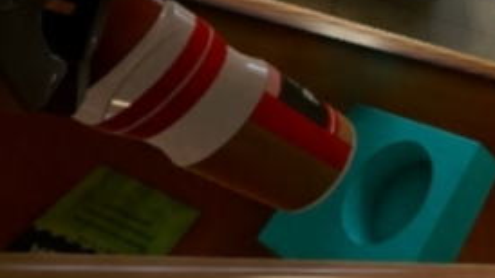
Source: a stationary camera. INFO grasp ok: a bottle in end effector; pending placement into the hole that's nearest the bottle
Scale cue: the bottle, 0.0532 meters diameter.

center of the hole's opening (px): (386, 188)
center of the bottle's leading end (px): (318, 163)
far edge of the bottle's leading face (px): (296, 147)
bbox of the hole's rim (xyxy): [341, 140, 432, 244]
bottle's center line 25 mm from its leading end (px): (282, 143)
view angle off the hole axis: 46°
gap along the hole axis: 26.9 mm
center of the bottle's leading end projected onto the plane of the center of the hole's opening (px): (350, 184)
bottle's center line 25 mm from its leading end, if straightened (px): (283, 140)

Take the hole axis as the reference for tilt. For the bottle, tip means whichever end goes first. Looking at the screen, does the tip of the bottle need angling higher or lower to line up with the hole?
Lower

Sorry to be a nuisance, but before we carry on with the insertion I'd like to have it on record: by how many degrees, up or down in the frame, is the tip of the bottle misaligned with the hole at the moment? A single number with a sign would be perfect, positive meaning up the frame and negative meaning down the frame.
+3°

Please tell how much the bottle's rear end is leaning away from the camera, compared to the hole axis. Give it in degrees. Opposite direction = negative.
-1

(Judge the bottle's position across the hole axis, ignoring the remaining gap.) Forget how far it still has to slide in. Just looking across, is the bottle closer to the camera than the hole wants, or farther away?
farther away

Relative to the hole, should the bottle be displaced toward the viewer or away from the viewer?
Toward the viewer
